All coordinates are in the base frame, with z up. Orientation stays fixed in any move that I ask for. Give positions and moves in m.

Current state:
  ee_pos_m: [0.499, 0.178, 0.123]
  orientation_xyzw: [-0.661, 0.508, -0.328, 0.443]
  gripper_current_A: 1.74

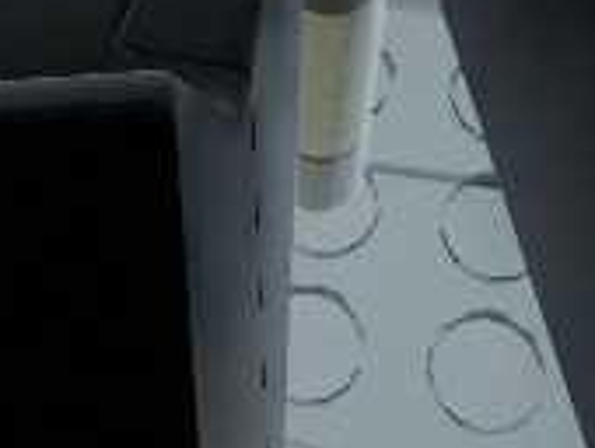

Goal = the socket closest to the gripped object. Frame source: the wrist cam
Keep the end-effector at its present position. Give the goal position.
[0.499, 0.178, 0.123]
